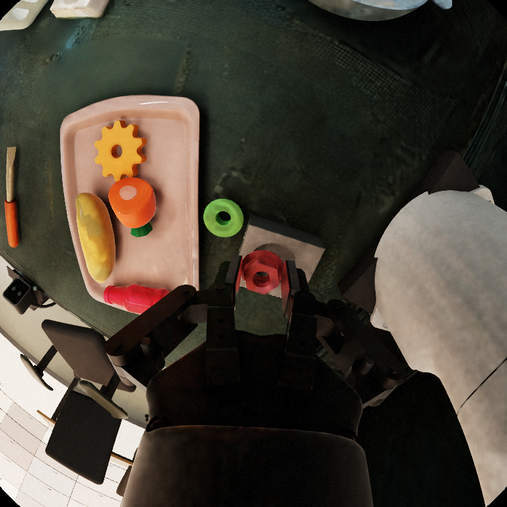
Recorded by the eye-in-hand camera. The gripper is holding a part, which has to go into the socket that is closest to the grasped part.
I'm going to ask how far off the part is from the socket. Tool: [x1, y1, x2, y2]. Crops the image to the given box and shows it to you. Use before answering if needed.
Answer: [190, 200, 320, 330]
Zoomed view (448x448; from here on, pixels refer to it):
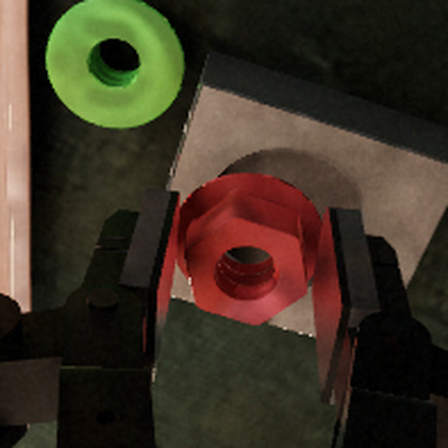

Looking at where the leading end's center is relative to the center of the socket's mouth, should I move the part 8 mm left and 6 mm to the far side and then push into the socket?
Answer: No. That move goes the wrong way. Move the part 8 mm right and 6 mm to the far side. Then push it straight in.

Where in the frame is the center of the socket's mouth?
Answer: (282,223)

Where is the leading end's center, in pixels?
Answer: (247,240)

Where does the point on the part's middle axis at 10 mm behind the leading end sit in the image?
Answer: (246,265)

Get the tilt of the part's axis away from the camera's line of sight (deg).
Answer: 30.9°

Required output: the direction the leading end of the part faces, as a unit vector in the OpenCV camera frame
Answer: [0.05, -0.45, 0.89]

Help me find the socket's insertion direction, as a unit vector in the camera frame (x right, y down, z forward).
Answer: [0.07, -0.46, 0.88]

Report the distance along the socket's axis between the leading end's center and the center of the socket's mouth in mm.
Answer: 18 mm

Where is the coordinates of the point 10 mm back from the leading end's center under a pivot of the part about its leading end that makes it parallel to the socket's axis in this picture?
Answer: (246,266)

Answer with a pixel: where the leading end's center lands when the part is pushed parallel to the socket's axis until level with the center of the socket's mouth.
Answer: (250,201)
